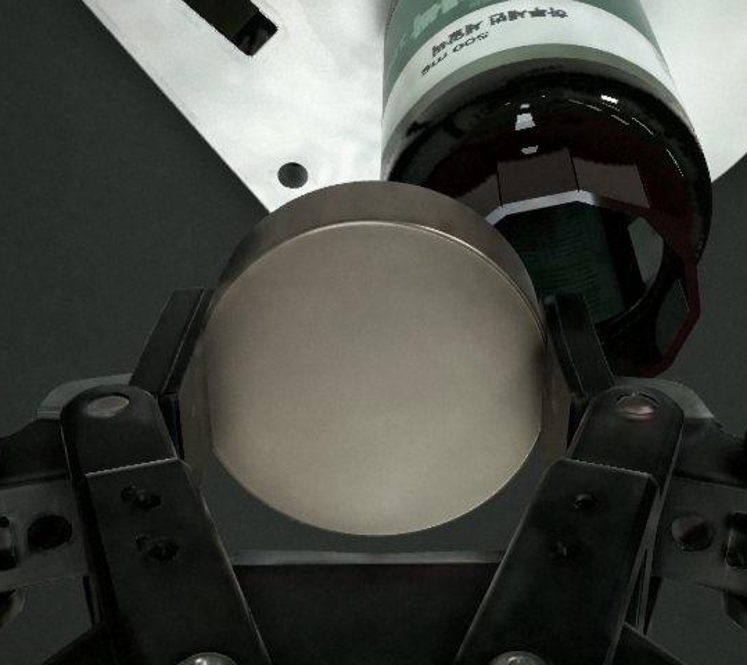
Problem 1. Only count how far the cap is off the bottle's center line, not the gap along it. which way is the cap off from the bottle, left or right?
left

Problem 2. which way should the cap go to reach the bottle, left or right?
right

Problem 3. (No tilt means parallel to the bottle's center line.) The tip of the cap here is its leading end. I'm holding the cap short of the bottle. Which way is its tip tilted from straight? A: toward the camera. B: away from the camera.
B

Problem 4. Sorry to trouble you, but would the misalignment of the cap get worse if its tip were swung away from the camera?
Yes

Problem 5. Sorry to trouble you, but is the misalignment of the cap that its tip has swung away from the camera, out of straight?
Yes

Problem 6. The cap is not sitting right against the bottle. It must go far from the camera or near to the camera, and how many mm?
Far from the camera, by 5 mm.
